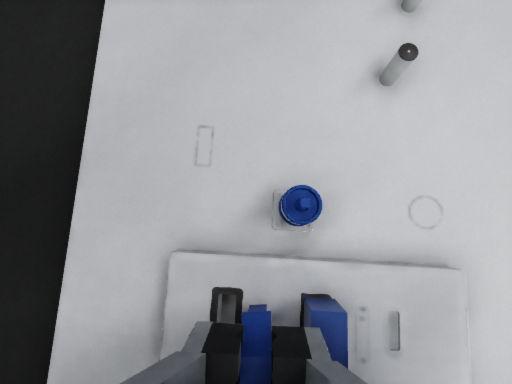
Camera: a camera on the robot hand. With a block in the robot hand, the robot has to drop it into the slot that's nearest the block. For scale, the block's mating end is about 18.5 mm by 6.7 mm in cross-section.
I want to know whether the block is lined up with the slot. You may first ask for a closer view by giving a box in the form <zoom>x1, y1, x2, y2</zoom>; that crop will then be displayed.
<zoom>170, 214, 340, 384</zoom>
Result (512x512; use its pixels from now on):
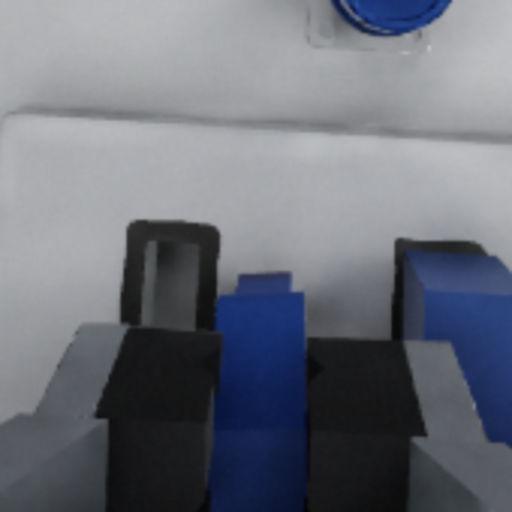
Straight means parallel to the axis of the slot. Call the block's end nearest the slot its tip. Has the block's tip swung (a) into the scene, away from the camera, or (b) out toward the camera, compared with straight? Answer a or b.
b
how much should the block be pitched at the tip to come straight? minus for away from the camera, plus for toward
-5°
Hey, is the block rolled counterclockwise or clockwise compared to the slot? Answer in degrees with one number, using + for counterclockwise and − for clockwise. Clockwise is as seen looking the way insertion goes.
6
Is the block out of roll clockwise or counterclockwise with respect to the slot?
Counterclockwise
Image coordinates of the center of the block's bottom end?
(268, 348)
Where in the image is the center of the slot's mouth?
(167, 319)
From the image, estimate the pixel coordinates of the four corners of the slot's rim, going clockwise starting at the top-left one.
(144, 239), (201, 243), (191, 402), (133, 397)
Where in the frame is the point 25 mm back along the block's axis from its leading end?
(259, 476)
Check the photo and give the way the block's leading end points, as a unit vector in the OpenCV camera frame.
[0.05, 0.05, 1.00]
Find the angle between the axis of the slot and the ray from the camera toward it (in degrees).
20 degrees
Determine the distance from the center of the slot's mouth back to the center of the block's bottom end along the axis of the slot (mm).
3.6 mm
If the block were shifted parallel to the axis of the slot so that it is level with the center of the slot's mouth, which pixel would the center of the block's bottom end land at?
(270, 337)
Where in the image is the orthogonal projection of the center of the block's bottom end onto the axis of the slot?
(162, 329)
